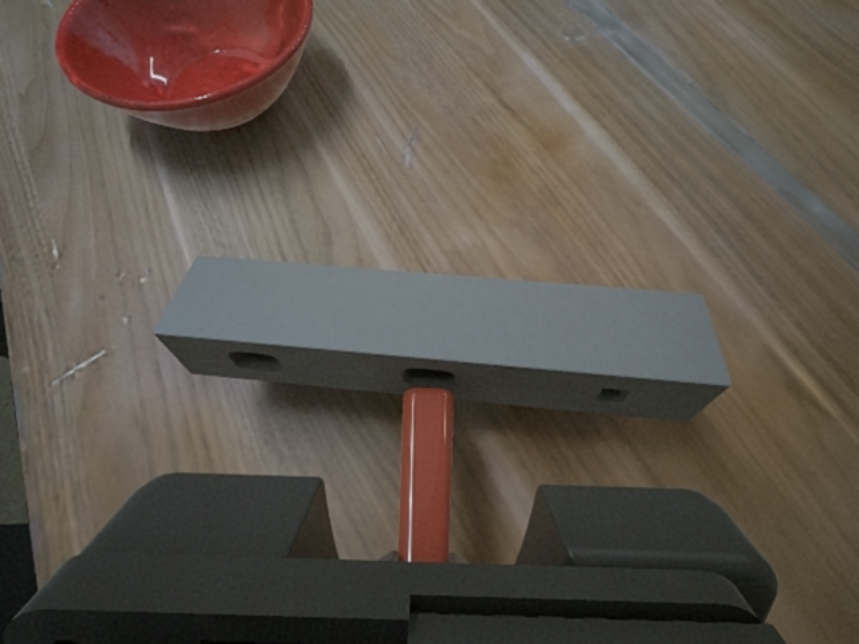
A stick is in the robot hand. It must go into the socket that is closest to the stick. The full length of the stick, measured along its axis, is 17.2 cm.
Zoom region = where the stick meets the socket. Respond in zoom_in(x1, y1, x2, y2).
zoom_in(310, 320, 620, 630)
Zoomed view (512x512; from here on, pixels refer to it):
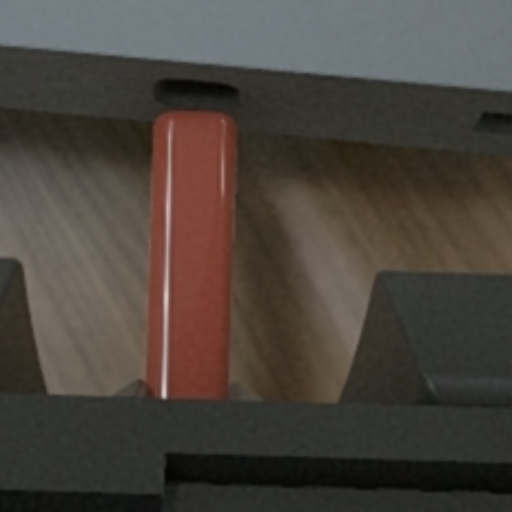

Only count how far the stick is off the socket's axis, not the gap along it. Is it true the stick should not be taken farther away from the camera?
Yes

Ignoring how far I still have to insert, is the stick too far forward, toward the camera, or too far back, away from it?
It's too far back.

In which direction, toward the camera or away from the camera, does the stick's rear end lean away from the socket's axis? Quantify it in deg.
0°
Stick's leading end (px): [195, 116]
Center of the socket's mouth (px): [196, 95]
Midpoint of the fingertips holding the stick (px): [182, 400]
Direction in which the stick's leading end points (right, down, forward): [0.03, -0.82, 0.58]
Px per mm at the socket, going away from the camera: 1.9
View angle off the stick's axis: 64°
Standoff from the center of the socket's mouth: 3.8 mm
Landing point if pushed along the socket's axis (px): [197, 103]
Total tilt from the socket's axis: 5°
